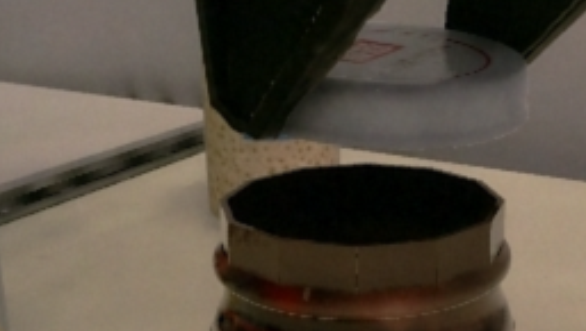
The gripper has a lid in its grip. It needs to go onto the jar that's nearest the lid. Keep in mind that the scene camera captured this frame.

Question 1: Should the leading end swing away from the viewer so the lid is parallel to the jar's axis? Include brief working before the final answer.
If it were straight, the lid would be seen about 78° from end-on
It's seen about 75° from end-on
Its tail end leans 78 - 75 = 3° toward the viewer, so its leading end points away from the viewer
=> no
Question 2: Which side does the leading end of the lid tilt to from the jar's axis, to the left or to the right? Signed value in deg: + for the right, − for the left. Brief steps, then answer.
Leading end at (378, 104)
10 mm back along its center line: (380, 56)
If it were straight, that would be at (377, 56)
The difference has a component of 2.5 px to the right
At about 4.88 px/mm, that's 2.5 / 4.88 = 0.5 mm
Its tail end leans asin(0.5 / 10) = 3° that way, so its leading end points to the left
=> -3
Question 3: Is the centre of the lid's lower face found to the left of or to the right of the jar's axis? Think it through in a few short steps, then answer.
Leading end at (378, 104), jar at (362, 199)
Gap along the axis ≈ 14.6 mm
Pushed straight on, it lands at (378, 172)
Its miss has a component of 16.1 px to the right
Scale that way ≈ 4.9 px/mm
Offset = 16.1 / 4.9 = 3.3 mm
=> right
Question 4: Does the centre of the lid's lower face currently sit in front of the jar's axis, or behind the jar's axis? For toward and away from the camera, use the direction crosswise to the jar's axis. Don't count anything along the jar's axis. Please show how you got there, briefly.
Leading end at (378, 104), jar at (362, 199)
Gap along the axis ≈ 14.6 mm
Pushed straight on, it lands at (378, 172)
Its miss has a component of 27.2 px away from the viewer
Scale that way ≈ 1.38 px/mm
Offset = 27.2 / 1.38 = 19.7 mm
=> behind
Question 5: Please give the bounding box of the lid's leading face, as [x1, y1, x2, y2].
[225, 68, 528, 150]
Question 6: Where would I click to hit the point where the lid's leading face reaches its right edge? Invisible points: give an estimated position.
(527, 111)
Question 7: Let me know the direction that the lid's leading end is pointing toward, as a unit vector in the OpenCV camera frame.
[-0.07, 0.92, 0.38]
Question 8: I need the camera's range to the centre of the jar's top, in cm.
22.0 cm
